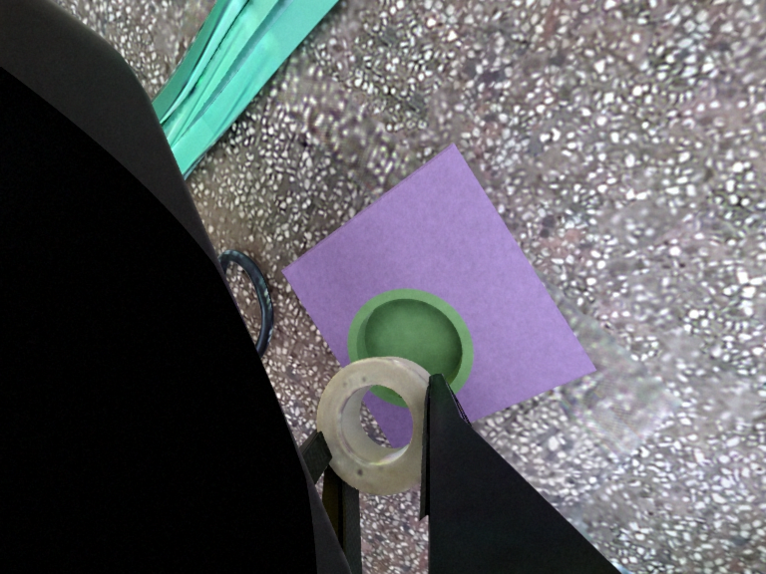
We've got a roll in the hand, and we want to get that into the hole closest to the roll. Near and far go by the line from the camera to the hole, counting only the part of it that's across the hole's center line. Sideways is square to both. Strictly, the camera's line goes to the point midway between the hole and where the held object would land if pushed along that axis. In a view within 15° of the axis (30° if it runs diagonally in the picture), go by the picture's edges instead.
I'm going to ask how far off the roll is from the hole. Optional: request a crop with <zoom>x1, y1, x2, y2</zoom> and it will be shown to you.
<zoom>230, 244, 560, 574</zoom>
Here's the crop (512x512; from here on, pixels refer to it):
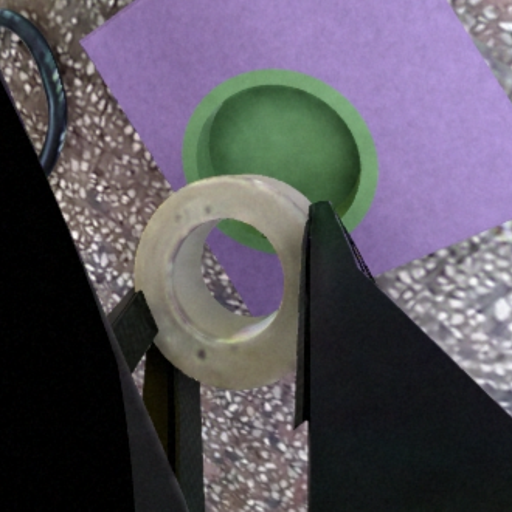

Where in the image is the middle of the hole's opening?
(274, 164)

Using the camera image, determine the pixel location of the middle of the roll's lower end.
(249, 263)

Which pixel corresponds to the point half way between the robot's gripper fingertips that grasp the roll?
(239, 263)

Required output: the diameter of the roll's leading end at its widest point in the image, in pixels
185 px

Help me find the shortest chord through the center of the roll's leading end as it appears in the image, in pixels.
168 px

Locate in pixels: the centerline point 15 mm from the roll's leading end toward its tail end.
(229, 276)

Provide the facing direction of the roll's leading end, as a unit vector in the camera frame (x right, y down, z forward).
[0.30, 0.19, 0.94]

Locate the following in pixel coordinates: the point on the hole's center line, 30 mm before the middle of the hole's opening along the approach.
(246, 215)

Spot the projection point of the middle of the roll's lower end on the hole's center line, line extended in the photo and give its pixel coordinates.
(258, 194)

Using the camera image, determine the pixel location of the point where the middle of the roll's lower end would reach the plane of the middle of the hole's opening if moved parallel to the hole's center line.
(266, 224)

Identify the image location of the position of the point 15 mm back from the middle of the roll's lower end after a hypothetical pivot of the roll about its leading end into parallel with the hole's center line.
(231, 302)

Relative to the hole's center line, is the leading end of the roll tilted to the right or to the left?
Right

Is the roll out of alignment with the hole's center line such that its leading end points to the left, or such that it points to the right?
Right

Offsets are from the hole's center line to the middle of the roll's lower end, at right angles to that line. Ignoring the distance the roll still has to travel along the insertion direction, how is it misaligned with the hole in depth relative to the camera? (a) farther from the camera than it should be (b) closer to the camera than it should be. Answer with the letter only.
a

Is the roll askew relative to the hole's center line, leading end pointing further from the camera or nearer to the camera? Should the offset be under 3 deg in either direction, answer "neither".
Further
